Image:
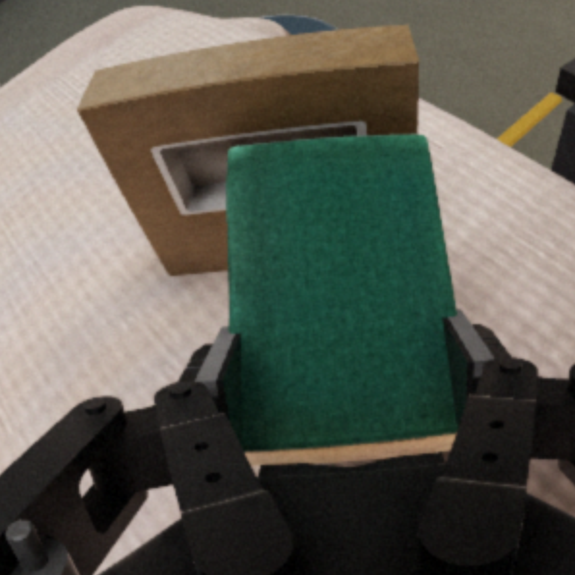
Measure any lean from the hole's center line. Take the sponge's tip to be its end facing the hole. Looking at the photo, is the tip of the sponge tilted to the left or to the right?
To the left.
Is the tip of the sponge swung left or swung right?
It's swung left.
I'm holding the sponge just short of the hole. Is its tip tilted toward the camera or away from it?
Toward the camera.
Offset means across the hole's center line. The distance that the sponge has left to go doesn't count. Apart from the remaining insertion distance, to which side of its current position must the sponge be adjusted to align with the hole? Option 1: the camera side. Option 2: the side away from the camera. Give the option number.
2
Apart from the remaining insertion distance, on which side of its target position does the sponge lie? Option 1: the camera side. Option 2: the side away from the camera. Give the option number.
1
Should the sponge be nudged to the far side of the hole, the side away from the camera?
Yes
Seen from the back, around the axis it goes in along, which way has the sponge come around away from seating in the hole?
Clockwise
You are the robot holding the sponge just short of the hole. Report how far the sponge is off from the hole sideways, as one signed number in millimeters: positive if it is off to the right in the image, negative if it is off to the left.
+22.9 mm
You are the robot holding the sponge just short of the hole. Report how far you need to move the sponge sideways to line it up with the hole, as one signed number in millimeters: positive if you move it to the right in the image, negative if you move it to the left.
-22.9 mm
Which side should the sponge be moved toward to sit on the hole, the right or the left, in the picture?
left
